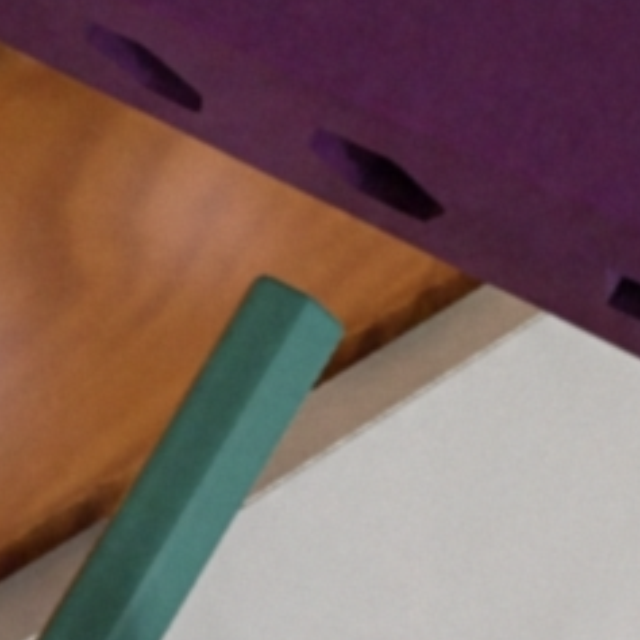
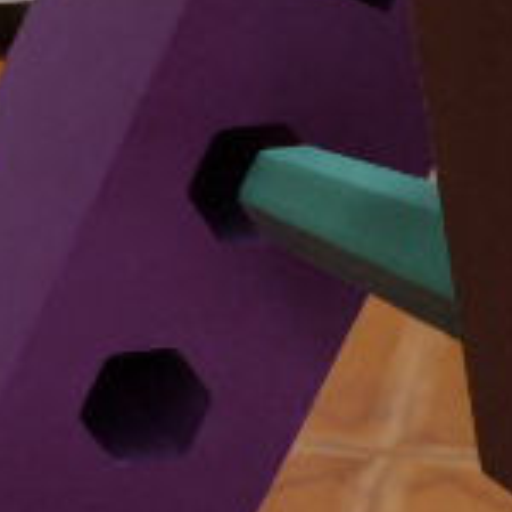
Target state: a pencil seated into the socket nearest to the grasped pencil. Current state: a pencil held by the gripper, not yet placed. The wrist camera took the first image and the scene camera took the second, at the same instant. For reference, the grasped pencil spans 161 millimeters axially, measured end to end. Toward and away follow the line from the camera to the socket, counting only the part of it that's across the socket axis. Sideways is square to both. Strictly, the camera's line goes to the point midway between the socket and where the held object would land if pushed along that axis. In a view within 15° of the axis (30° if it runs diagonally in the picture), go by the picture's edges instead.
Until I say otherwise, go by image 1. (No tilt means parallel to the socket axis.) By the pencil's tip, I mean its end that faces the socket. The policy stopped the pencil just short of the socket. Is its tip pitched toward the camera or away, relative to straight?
Its tip is pitched away from the camera.
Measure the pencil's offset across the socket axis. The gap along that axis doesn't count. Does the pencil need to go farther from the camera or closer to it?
Farther from the camera, by 2.9 mm.
